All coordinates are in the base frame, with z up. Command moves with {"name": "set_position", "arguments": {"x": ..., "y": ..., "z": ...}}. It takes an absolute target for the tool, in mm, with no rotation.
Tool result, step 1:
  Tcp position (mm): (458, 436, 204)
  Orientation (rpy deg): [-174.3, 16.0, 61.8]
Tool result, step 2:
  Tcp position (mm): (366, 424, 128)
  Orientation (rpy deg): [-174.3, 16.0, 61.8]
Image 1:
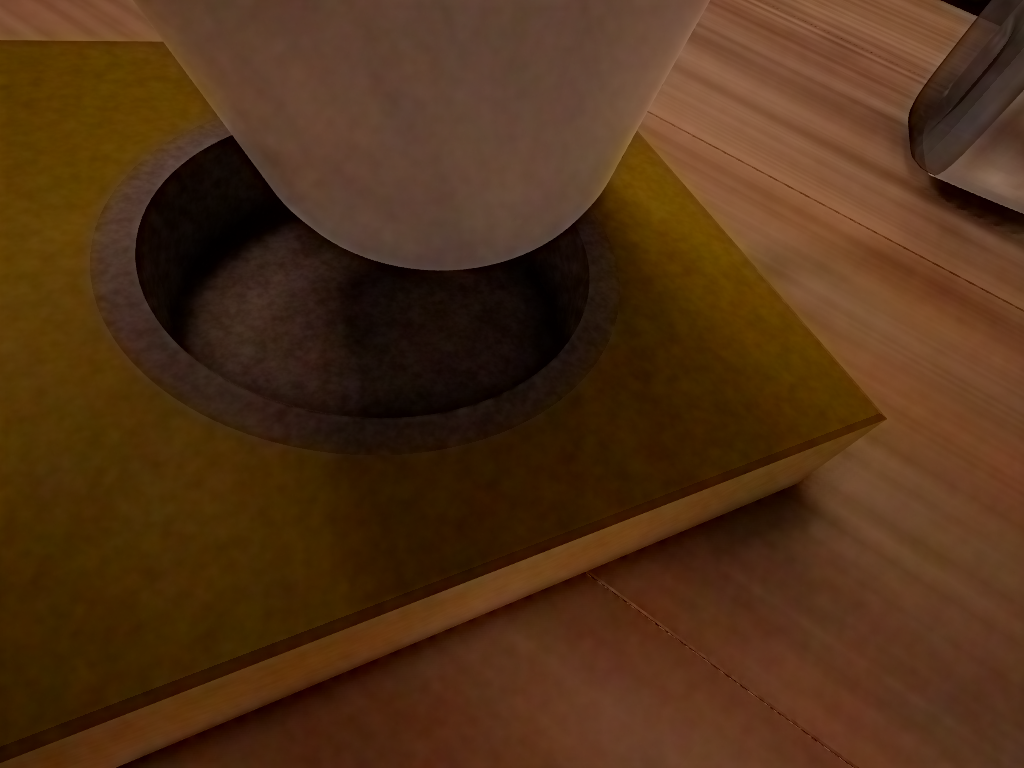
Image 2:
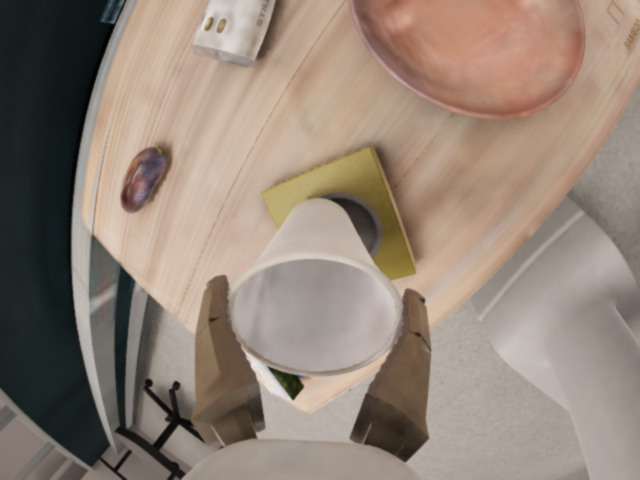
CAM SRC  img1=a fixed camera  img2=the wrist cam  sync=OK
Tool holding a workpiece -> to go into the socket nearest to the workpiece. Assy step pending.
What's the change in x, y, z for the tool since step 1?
(-92, -12, -76)
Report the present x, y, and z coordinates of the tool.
(366, 424, 128)
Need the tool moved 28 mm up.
{"name": "set_position", "arguments": {"x": 366, "y": 424, "z": 156}}
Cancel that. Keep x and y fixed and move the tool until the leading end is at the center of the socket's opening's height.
{"name": "set_position", "arguments": {"x": 366, "y": 424, "z": 118}}
